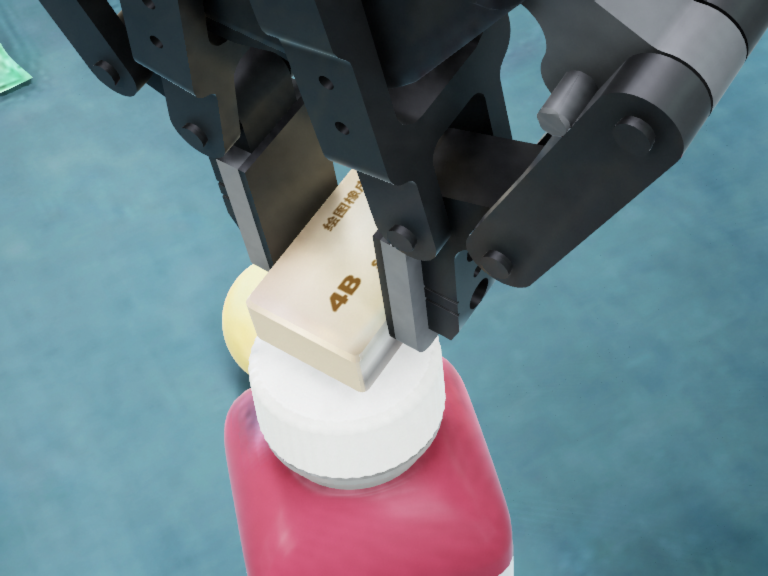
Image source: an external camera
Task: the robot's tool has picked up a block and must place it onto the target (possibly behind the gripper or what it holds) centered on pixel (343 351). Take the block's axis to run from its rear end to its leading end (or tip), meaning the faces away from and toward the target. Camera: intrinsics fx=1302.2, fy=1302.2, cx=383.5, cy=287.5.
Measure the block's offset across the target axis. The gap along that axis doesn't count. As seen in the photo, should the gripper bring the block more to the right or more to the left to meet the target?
It should bring it more to the left.
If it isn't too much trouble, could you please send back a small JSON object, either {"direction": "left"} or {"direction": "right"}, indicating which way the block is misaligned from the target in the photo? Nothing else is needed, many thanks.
{"direction": "right"}
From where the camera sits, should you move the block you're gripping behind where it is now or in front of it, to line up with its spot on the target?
In front
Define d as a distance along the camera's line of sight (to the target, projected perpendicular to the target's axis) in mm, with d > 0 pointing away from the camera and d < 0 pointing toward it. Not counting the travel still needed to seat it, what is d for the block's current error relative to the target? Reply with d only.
7
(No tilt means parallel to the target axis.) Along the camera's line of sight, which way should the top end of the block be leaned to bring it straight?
Away from the camera
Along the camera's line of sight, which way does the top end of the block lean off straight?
Toward the camera
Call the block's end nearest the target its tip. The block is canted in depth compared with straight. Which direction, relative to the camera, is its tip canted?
Away from the camera
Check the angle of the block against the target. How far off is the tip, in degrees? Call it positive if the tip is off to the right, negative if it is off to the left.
+2°
